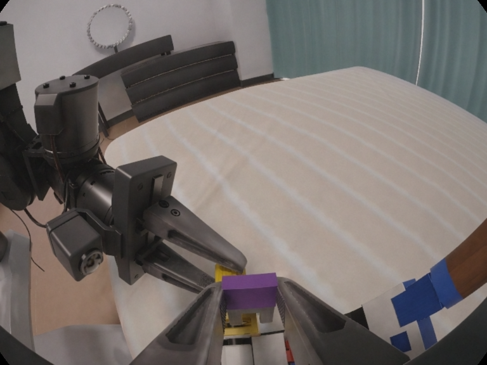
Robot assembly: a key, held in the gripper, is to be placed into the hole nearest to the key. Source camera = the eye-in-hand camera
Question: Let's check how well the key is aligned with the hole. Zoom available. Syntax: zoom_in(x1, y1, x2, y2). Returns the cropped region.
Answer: zoom_in(170, 205, 330, 365)
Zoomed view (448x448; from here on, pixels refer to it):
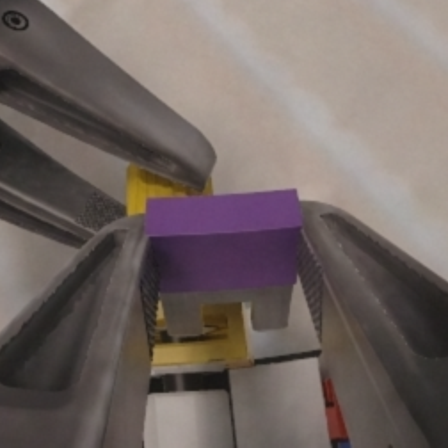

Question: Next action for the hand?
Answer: Swing the key's back end 4 degrees left and 18 degrees toward the bottom of the picture, pivoting on its leading end. Move the key 12.6 mm left. Then push it straight in.
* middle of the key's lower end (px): (227, 331)
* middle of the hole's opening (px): (168, 332)
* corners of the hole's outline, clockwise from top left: (112, 322), (225, 314), (228, 341), (113, 349)
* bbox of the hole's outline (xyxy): [112, 314, 228, 349]
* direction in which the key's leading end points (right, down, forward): [0.04, 0.91, 0.41]

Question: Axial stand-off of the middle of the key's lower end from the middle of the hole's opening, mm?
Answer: Unclear from nearly end-on: about 0 to 4 mm. A side view would help.
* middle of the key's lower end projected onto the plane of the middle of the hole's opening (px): (228, 332)
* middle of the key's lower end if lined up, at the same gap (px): (166, 331)
